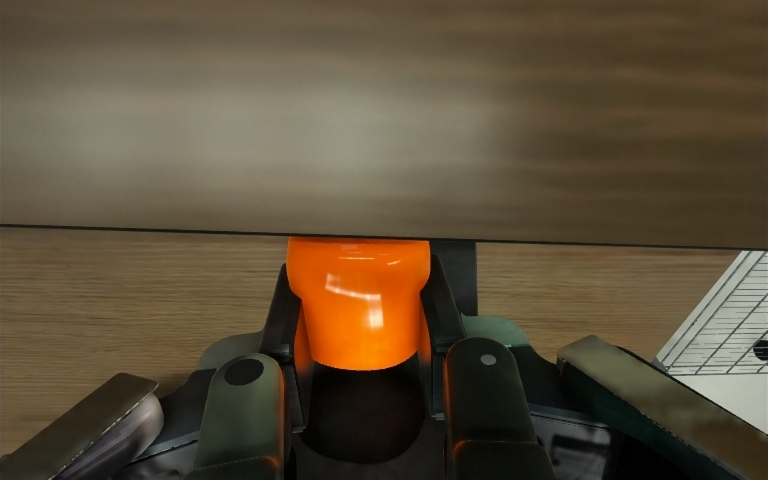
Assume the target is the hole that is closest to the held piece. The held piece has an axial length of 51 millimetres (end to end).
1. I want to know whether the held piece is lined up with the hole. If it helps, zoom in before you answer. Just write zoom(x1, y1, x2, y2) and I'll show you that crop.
zoom(170, 160, 490, 480)
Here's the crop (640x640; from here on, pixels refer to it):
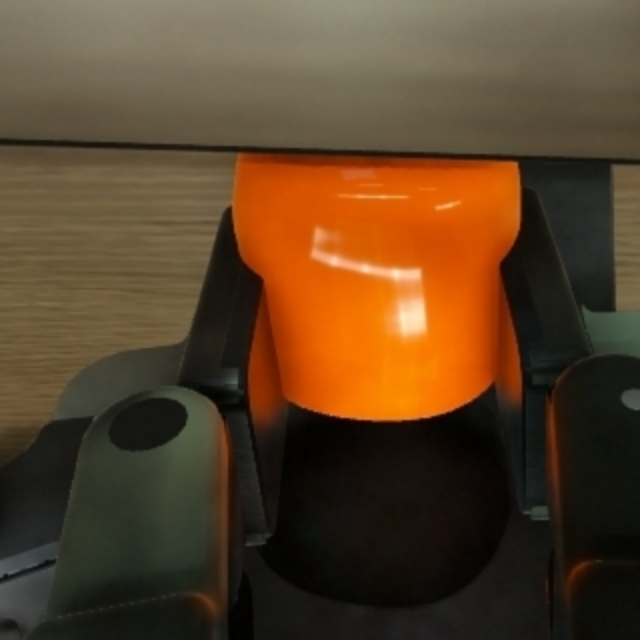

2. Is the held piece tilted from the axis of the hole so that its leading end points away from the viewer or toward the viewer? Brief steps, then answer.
Leading end at [387, 340]
20 mm back along its center line: [376, 211]
If it were straight, that would be at [378, 233]
The difference has a component of 24.4 px away from the viewer
At about 6.07 px/mm, that's 24.4 / 6.07 = 4.0 mm
Its back end leans asin(4.0 / 20) = 12° that way, so its leading end points toward the viewer
Final answer: toward

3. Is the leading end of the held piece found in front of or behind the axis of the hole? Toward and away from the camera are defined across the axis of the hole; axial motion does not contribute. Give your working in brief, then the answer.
Leading end at [387, 340], hole at [381, 478]
Gap along the axis ≈ 20.0 mm
Pushed straight in, it lands at [395, 426]
Its miss has a component of 49.4 px away from the viewer
Scale that way ≈ 6.36 px/mm
Offset = 49.4 / 6.36 = 7.8 mm
Final answer: behind
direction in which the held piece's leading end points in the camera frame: [0.05, 0.86, 0.50]
